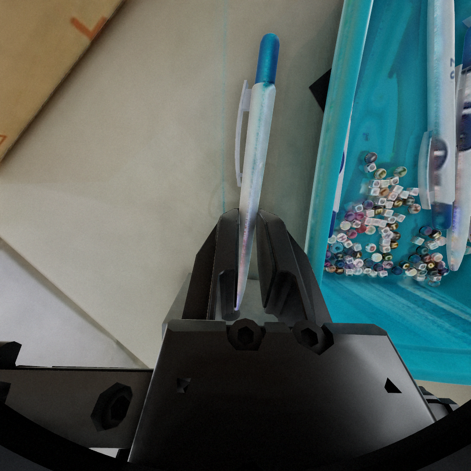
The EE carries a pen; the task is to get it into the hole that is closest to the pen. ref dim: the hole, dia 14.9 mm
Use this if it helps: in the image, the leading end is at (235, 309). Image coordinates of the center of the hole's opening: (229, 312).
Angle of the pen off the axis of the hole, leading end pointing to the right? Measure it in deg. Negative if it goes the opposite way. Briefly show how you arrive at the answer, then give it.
Leading end at (235, 309)
50 mm back along its center line: (244, 238)
If it were straight, that would be at (245, 239)
The difference has a component of 1.2 px to the left
At about 1.71 px/mm, that's 1.2 / 1.71 = 0.7 mm
Its back end leans asin(0.7 / 50) = 1° that way, so its leading end points to the right
Final answer: 1
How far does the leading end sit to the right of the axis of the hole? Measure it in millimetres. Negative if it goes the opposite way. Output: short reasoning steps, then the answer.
Leading end at (235, 309), hole at (229, 312)
Gap along the axis ≈ 0.0 mm
Pushed straight in, it lands at (235, 309)
Its miss has a component of 6.3 px to the right
Scale that way ≈ 1.52 px/mm
Offset = 6.3 / 1.52 = 4.1 mm
Final answer: 4.1
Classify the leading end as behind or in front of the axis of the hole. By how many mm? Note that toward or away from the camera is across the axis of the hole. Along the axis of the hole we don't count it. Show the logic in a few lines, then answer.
Leading end at (235, 309), hole at (229, 312)
Gap along the axis ≈ 0.0 mm
Pushed straight in, it lands at (235, 309)
Its miss has a component of 4.0 px away from the viewer
Scale that way ≈ 1.06 px/mm
Offset = 4.0 / 1.06 = 3.8 mm
Final answer: 3.8 mm behind
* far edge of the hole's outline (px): (230, 304)
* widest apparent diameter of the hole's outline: 23 px
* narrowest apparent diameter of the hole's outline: 16 px
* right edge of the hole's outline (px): (240, 314)
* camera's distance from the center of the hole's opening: 12.9 cm
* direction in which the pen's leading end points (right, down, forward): [-0.10, 0.95, 0.30]
